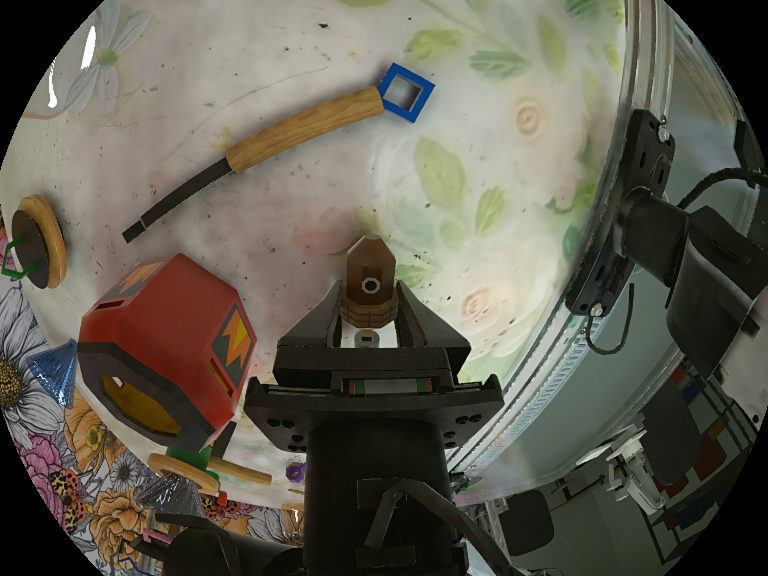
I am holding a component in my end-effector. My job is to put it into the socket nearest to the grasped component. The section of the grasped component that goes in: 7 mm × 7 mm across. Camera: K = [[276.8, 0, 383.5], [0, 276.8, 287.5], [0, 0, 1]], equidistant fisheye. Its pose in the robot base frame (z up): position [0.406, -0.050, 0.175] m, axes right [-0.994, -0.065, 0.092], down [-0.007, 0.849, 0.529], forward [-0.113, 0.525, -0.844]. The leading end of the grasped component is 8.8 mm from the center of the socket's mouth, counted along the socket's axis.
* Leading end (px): [367, 333]
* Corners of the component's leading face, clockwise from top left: [361, 330], [371, 330], [372, 336], [362, 336]
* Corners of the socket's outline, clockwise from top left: [361, 334], [372, 334], [372, 341], [361, 341]
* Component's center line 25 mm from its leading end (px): [368, 303]
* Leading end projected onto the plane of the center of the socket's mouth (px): [366, 342]
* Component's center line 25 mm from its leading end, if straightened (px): [368, 304]

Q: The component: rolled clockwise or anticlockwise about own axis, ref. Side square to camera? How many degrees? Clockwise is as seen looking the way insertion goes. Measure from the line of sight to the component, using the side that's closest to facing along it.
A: Unclear from this view: somewhere between 10 deg clockwise and 27 deg anticlockwise. A closer look or another angle would help.

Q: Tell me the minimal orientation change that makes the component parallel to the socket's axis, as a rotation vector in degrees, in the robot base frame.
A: [-2, 0, 1]

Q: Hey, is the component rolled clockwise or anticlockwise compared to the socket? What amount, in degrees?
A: Hard to tell from this view: somewhere between 16 deg clockwise and 21 deg anticlockwise. I'd look again from closer, or from another side.

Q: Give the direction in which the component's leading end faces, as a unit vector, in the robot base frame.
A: [0.01, 1.00, 0.03]

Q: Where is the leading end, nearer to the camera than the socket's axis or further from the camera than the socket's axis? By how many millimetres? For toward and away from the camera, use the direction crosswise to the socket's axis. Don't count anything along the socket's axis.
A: Nearer, 5.5 mm

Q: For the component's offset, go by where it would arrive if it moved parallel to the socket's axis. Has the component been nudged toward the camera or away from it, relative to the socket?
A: Toward it

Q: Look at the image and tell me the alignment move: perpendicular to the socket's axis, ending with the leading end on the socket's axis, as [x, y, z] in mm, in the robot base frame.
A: [-0.5, 0.0, -5.5]

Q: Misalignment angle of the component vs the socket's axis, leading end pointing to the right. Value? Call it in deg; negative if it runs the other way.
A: -1

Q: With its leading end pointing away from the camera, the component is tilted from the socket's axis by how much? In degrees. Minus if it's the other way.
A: -2

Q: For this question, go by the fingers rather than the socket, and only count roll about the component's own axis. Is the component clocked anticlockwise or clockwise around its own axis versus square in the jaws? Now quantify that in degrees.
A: Can't tell exactly from this view: somewhere between 25 deg clockwise and 11 deg anticlockwise. A closer look or another angle would help.
